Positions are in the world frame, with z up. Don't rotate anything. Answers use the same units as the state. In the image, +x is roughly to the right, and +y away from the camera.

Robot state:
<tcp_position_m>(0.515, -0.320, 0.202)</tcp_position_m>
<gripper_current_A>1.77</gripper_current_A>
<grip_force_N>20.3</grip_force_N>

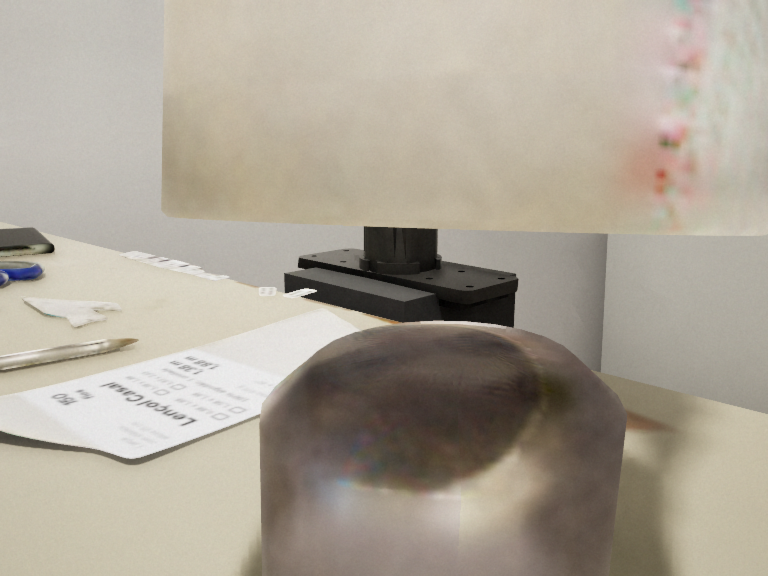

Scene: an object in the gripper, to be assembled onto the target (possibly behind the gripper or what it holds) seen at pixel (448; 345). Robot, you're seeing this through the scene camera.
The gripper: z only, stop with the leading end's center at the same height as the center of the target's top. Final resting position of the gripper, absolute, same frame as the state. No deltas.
(0.515, -0.320, 0.179)

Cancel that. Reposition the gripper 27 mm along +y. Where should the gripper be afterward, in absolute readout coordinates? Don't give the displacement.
(0.515, -0.293, 0.202)

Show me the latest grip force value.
20.3 N
